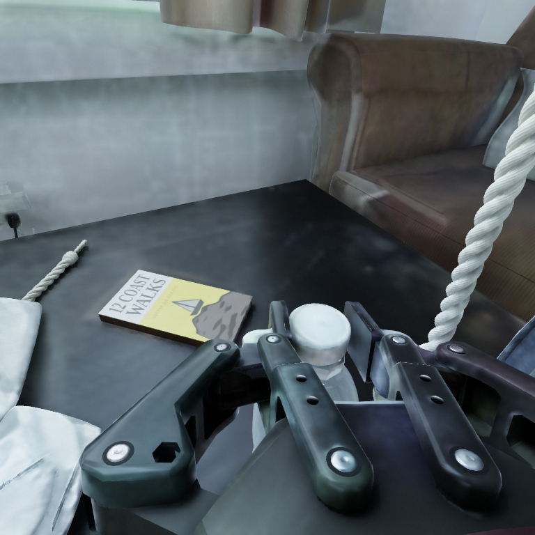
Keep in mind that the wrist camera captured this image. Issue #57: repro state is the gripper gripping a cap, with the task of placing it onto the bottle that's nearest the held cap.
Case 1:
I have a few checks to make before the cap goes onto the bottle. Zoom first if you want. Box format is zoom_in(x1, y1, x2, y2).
zoom_in(260, 280, 380, 400)
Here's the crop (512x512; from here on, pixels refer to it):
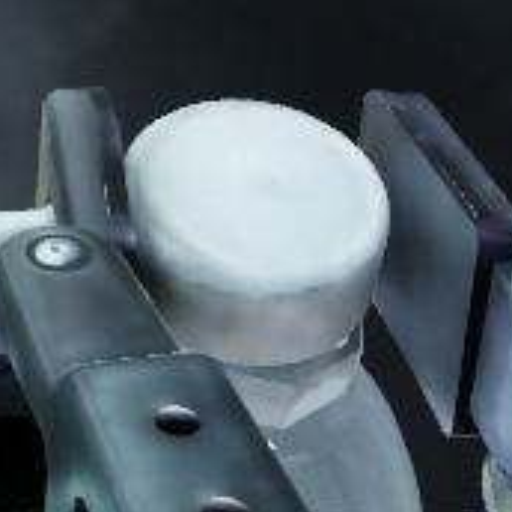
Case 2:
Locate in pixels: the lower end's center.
[241, 259]
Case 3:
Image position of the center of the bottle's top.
[262, 293]
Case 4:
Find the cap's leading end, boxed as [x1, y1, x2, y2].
[111, 166, 373, 367]
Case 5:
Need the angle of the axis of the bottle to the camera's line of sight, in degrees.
39.4°
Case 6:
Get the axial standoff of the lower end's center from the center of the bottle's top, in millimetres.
4.2 mm
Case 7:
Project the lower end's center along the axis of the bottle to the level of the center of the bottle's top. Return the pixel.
[235, 282]
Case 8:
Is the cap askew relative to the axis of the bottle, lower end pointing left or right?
right
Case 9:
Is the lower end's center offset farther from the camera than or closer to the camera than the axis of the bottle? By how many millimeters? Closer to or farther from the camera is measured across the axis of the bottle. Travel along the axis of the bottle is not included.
farther, 0.4 mm
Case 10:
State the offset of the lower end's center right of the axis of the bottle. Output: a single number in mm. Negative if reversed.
-3.1
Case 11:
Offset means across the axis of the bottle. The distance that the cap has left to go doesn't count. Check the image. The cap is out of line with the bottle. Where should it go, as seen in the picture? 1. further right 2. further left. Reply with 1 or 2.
1
